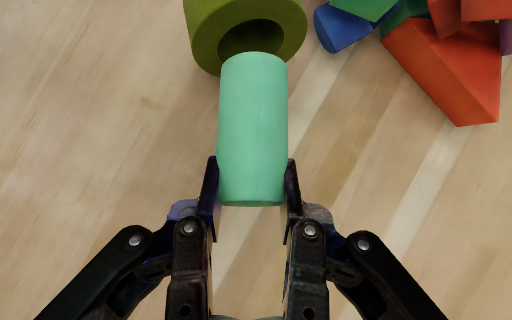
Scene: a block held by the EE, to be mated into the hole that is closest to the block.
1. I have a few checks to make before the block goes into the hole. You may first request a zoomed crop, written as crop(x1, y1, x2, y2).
crop(120, 0, 400, 280)
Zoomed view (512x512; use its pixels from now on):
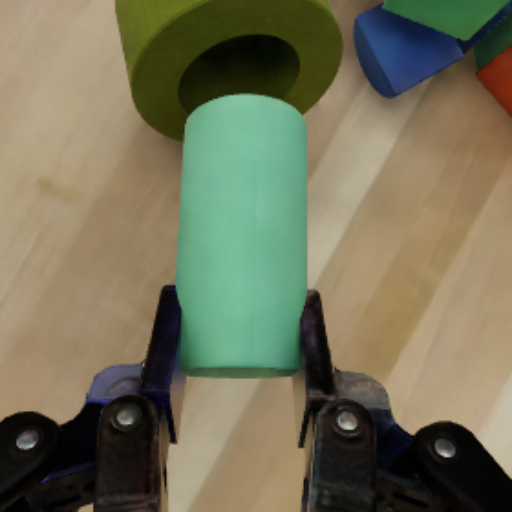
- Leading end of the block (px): [245, 129]
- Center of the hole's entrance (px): [239, 83]
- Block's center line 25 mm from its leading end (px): [243, 205]
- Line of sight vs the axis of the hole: 52°
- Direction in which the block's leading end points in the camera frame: [0.02, -0.97, 0.24]
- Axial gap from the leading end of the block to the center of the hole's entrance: 18.7 mm
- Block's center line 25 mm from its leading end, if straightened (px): [265, 202]
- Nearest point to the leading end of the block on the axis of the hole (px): [252, 133]
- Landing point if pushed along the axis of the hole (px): [232, 79]
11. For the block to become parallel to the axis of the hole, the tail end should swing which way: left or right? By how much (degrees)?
14° right
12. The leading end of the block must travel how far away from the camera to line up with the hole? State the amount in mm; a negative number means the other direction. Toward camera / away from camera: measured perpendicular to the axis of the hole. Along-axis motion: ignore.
3.0
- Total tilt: 14°
